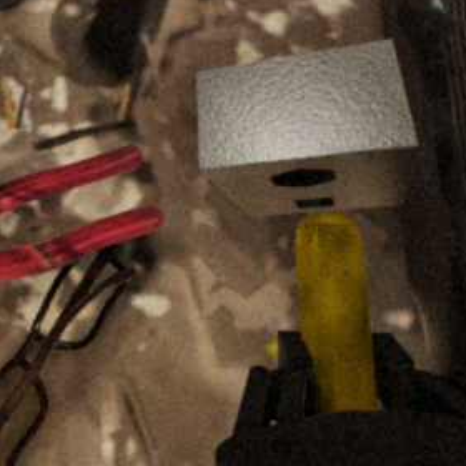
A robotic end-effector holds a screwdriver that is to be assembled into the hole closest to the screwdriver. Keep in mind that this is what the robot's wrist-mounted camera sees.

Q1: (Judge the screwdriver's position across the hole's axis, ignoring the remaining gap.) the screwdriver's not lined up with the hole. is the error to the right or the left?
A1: to the right

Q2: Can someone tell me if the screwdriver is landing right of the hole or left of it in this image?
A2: It's landing right of it.

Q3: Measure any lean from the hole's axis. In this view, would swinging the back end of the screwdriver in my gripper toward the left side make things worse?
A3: Yes

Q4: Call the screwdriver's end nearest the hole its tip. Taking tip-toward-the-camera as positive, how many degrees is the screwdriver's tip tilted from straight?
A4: 10 degrees

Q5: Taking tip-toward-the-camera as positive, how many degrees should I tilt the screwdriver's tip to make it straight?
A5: -10 degrees

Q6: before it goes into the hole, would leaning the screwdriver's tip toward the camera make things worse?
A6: yes
